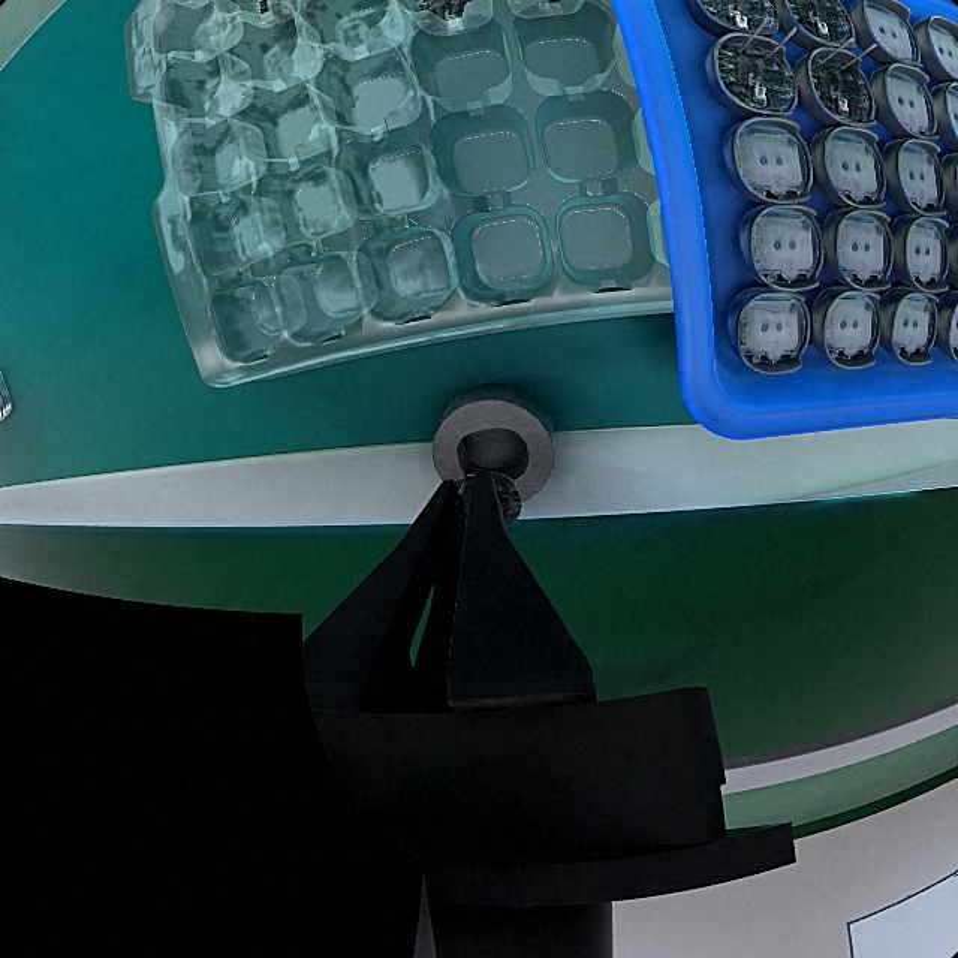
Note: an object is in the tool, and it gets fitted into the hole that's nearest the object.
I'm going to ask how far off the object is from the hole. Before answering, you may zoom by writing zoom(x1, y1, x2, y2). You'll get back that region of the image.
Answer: zoom(390, 390, 540, 540)
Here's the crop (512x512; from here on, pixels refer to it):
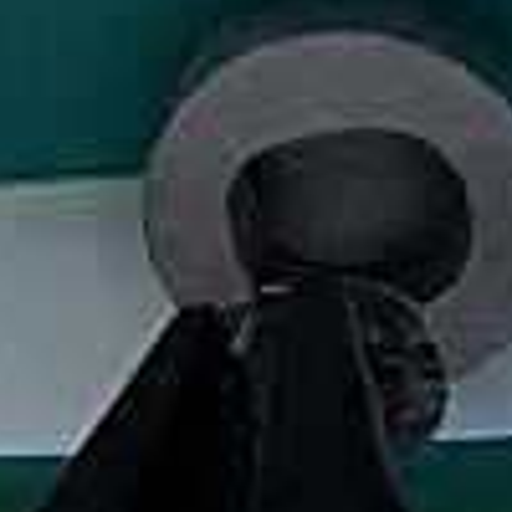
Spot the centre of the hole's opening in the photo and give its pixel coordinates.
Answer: (348, 227)
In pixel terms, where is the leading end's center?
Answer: (317, 382)
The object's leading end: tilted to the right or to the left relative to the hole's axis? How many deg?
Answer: 0°
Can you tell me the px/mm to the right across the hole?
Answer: 9.3
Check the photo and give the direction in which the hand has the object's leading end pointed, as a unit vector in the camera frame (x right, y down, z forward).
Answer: [0.10, -0.40, 0.91]
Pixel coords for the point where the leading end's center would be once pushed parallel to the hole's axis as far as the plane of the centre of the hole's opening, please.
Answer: (343, 255)
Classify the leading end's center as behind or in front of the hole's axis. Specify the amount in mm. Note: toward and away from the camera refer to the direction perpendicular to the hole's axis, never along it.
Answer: 4 mm behind
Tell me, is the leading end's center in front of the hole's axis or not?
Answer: no
